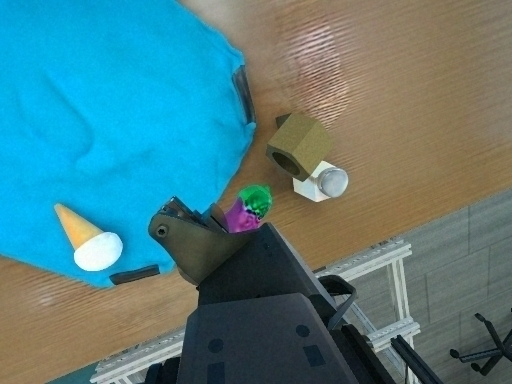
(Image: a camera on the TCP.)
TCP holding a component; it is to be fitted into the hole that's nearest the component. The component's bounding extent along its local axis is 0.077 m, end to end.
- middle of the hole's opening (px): (285, 164)
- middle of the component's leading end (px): (268, 186)
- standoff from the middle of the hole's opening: 25.6 mm
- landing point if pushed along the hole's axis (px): (287, 162)
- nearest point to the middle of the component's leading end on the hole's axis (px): (267, 187)
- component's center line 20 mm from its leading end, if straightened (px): (252, 206)
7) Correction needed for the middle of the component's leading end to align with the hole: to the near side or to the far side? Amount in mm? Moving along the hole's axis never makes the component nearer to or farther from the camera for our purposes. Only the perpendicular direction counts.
Hard to tell from this view: somewhere between 0.0 mm and 10.0 mm to the far side. I'd look again from closer, or from another side.
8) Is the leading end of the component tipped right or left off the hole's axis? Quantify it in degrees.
4° right
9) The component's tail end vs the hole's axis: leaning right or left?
left
